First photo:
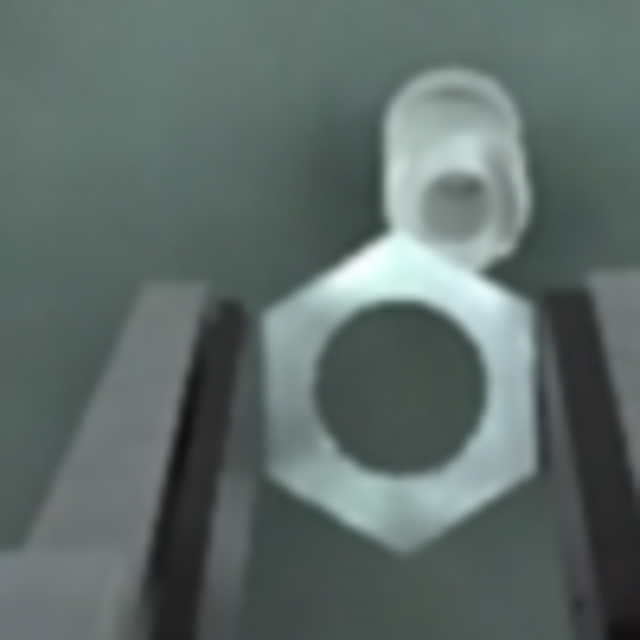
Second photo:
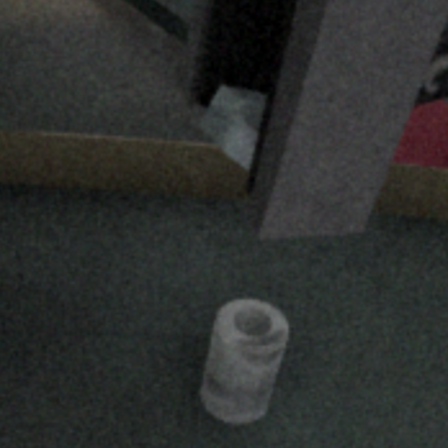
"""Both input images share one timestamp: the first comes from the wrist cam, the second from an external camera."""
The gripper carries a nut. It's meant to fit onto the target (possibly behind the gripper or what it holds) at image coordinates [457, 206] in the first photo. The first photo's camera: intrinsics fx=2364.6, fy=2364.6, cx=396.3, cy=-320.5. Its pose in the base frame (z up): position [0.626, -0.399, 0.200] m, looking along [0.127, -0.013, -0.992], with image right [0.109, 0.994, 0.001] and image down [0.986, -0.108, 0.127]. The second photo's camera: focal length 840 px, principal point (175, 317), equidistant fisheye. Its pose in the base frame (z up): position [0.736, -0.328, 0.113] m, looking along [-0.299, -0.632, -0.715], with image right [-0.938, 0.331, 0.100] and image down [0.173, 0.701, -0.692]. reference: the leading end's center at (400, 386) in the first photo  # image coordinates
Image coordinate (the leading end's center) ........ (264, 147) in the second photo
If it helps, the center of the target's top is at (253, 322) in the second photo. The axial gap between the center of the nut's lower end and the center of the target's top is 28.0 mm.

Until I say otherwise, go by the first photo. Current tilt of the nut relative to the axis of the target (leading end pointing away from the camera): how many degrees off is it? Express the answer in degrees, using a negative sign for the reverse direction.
+19
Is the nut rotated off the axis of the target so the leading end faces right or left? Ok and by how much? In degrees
0 degrees
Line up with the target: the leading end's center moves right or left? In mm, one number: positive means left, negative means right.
-4.5
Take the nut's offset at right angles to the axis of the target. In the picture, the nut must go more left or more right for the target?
More right
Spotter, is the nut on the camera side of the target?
No
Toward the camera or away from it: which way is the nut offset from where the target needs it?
Away
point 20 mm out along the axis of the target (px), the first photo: (465, 309)
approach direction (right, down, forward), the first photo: [0.00, -0.13, 0.99]
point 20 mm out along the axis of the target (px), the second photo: (278, 217)
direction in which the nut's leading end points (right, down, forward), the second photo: [-0.41, 0.70, 0.59]
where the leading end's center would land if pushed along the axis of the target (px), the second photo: (232, 302)
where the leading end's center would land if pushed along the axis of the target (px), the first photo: (399, 231)
